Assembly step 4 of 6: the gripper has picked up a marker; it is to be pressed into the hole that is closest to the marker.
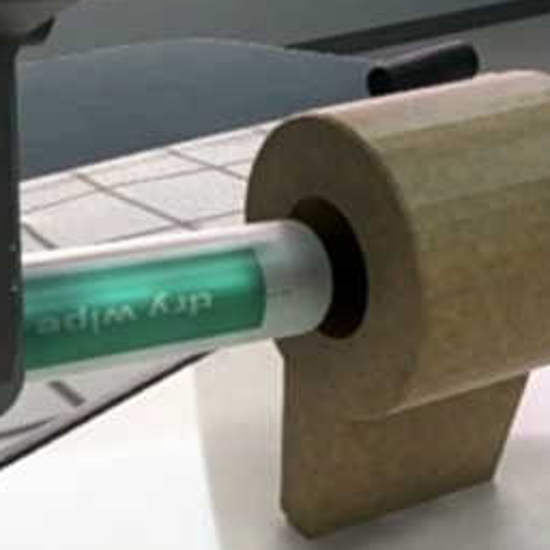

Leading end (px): [300, 275]
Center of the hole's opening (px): [323, 268]
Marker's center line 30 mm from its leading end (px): [100, 308]
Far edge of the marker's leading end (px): [267, 283]
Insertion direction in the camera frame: [0.92, -0.21, 0.34]
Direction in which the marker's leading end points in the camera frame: [0.89, -0.13, 0.44]
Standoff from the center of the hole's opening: 1 mm
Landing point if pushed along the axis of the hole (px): [307, 273]
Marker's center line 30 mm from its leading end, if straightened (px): [92, 326]

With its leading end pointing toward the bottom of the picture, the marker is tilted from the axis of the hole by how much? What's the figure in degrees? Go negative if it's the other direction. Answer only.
4

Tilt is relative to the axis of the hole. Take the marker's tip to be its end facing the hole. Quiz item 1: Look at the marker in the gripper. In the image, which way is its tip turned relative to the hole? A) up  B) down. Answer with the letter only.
B

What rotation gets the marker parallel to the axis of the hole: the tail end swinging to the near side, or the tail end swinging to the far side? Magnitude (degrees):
Far side, 7°

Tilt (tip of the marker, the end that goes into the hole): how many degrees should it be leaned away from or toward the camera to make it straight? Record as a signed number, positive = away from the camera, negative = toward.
-7°

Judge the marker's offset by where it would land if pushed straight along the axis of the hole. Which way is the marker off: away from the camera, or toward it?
away

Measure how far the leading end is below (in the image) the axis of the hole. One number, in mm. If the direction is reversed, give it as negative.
0
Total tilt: 8°
